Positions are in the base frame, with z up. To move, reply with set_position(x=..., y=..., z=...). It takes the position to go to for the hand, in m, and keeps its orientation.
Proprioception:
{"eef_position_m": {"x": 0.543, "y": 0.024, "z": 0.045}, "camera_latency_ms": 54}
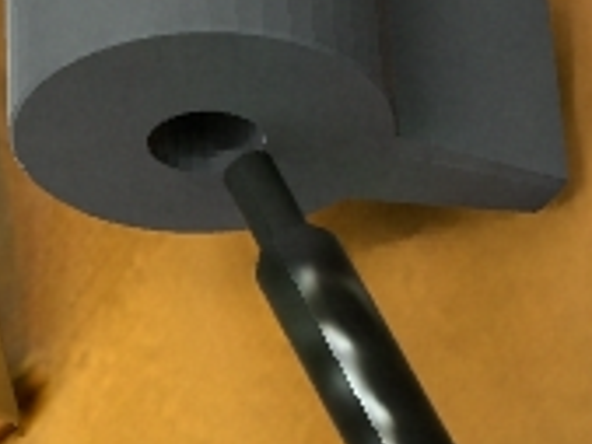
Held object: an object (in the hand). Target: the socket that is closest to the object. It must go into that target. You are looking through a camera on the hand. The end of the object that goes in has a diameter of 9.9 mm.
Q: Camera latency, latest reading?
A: 54 ms
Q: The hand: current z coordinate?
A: 0.045 m
